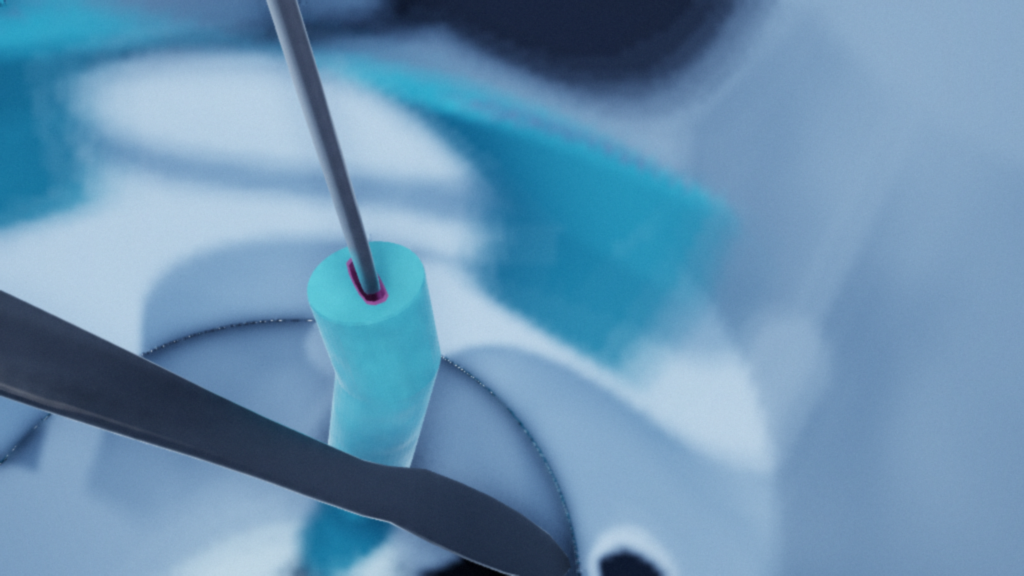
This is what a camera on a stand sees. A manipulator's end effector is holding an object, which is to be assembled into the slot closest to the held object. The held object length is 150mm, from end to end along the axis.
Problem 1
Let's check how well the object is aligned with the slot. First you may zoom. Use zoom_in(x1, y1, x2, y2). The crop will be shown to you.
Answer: zoom_in(190, 90, 520, 420)
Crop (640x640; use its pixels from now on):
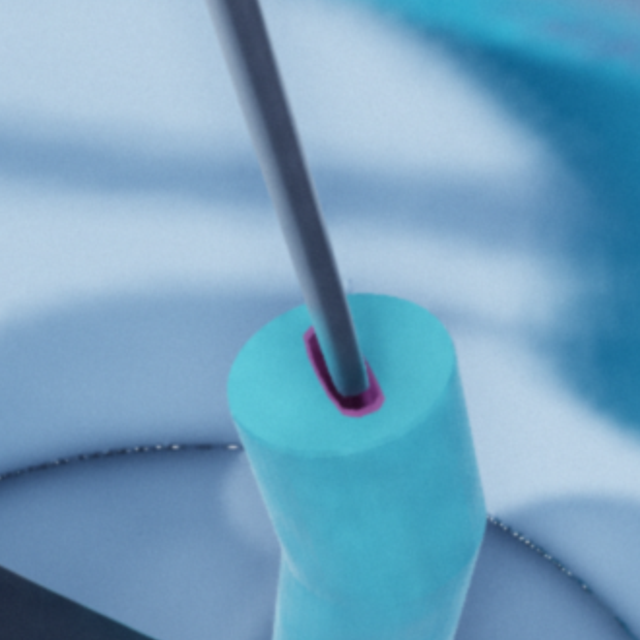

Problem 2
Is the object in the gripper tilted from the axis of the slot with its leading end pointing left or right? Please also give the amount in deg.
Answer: right, 1 deg

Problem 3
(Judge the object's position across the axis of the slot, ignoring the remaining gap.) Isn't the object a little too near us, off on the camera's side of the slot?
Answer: Yes

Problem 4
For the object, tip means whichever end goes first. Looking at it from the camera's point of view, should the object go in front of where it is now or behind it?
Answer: behind
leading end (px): (349, 381)
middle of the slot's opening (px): (341, 367)
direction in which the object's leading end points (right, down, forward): [0.07, 0.71, 0.70]
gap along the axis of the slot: 0.7 mm
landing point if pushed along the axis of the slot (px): (350, 386)
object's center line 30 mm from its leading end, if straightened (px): (267, 85)
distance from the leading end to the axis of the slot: 2.8 mm
